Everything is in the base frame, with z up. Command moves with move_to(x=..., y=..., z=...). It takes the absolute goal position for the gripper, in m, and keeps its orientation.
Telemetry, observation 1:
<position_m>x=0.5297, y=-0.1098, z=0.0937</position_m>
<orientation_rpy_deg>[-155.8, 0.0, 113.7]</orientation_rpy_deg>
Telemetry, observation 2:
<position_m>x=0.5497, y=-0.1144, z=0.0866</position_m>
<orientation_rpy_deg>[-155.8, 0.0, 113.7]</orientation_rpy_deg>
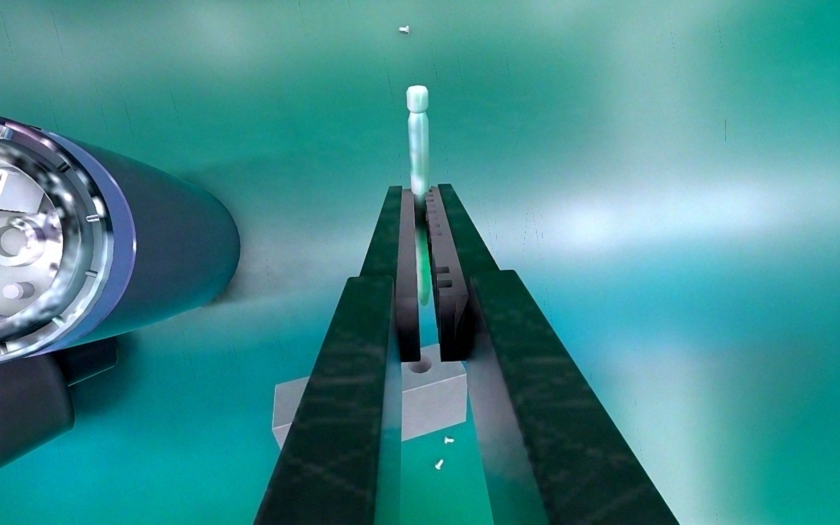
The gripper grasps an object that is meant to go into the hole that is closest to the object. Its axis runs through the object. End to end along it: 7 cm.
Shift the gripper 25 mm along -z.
move_to(x=0.5497, y=-0.1144, z=0.0616)
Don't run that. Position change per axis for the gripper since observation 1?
x=0.0200, y=-0.0046, z=-0.0071
